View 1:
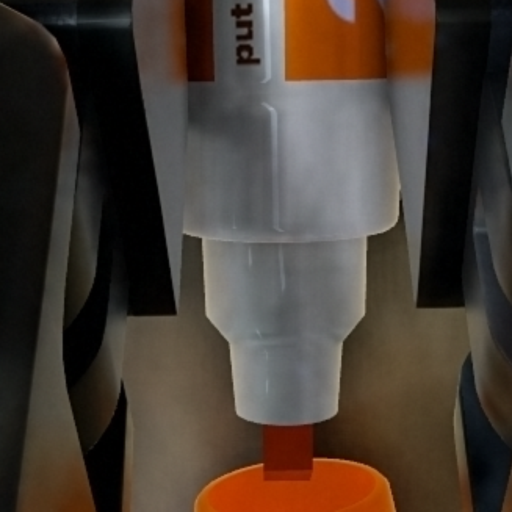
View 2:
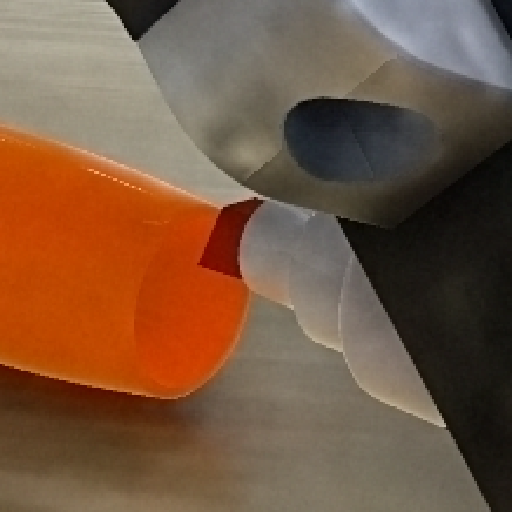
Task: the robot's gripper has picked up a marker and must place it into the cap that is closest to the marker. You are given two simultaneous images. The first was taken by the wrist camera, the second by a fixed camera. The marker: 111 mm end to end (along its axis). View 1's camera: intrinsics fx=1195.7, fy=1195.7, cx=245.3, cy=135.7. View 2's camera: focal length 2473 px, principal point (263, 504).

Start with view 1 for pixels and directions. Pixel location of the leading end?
(287, 488)
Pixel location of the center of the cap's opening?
(291, 488)
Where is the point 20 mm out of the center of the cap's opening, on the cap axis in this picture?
(265, 230)
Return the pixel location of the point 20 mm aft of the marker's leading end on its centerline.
(283, 212)
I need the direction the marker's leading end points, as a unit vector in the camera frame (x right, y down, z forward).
[0.02, 1.00, 0.06]
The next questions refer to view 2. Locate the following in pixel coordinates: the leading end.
(214, 240)
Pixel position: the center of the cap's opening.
(191, 303)
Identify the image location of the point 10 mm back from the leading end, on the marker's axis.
(314, 271)
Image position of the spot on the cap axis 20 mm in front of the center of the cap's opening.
(408, 369)
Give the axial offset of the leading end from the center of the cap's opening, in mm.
1.9
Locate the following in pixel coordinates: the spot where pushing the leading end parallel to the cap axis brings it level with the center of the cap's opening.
(194, 235)
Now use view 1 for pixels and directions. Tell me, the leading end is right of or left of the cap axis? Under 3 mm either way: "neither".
neither
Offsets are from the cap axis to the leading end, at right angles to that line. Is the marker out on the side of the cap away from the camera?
No
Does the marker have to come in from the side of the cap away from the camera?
No
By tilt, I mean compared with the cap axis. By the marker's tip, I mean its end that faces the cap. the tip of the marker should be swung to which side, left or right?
right
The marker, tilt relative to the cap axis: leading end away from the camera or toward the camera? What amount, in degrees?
1° away
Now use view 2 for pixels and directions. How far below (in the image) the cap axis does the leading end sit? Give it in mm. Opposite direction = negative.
-4.9
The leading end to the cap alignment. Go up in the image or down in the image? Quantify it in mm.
4.9 mm down
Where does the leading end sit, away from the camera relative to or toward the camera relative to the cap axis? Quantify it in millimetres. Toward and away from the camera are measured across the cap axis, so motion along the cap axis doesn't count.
1.9 mm toward
